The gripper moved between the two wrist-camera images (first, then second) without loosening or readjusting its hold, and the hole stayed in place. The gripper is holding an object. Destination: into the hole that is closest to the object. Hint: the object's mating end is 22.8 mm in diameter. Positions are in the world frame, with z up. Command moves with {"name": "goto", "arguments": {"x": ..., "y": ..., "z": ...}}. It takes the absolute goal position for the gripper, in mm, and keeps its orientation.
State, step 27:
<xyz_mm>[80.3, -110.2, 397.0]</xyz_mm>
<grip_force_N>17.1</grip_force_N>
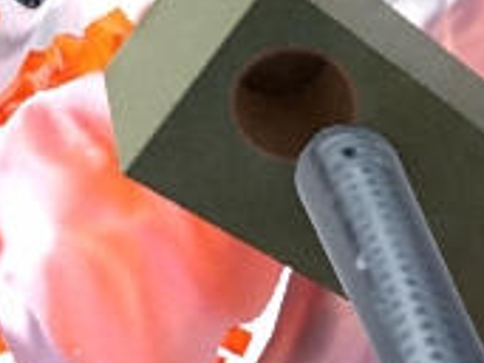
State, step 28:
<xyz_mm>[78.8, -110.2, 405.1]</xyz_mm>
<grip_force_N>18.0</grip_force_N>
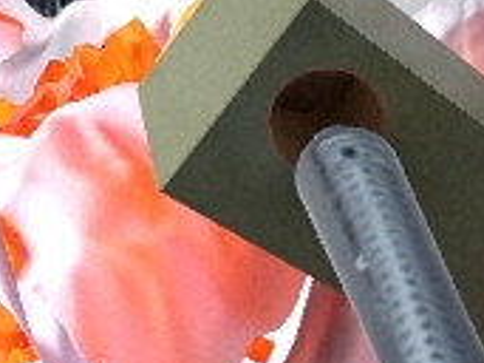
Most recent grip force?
18.0 N
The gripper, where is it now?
[78.8, -110.2, 405.1]
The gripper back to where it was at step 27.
{"name": "goto", "arguments": {"x": 80.3, "y": -110.2, "z": 397.0}}
